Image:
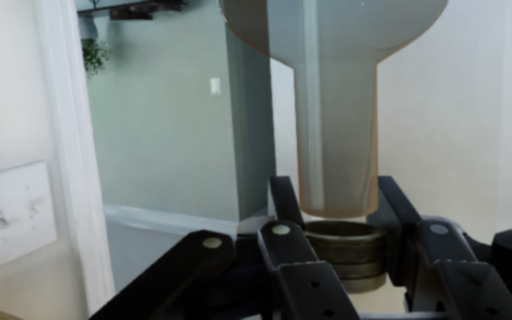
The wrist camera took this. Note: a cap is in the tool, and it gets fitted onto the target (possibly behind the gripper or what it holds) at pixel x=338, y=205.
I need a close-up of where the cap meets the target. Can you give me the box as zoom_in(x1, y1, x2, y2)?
zoom_in(240, 140, 390, 290)
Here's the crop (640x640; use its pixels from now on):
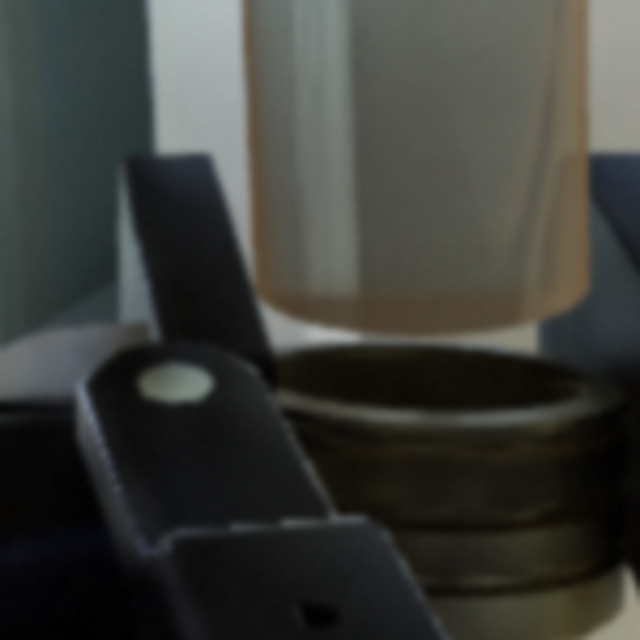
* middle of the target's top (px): (419, 281)
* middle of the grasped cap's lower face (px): (420, 375)
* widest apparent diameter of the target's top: 336 px
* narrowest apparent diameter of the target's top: 104 px
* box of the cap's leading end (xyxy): [217, 337, 630, 422]
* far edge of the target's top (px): (418, 232)
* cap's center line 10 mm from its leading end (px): (417, 505)
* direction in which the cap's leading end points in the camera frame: [0.01, -1.00, -0.07]
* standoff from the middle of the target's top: 7.3 mm
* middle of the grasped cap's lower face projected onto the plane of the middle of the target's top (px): (417, 283)
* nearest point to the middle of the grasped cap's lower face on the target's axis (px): (422, 372)
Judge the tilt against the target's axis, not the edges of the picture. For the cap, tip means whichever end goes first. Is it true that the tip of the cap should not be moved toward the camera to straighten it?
No
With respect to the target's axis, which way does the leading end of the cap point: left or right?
right
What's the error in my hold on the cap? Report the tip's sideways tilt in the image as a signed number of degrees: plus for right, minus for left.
3°
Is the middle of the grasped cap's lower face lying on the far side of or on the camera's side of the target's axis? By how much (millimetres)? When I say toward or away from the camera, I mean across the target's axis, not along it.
0.7 mm to the camera's side
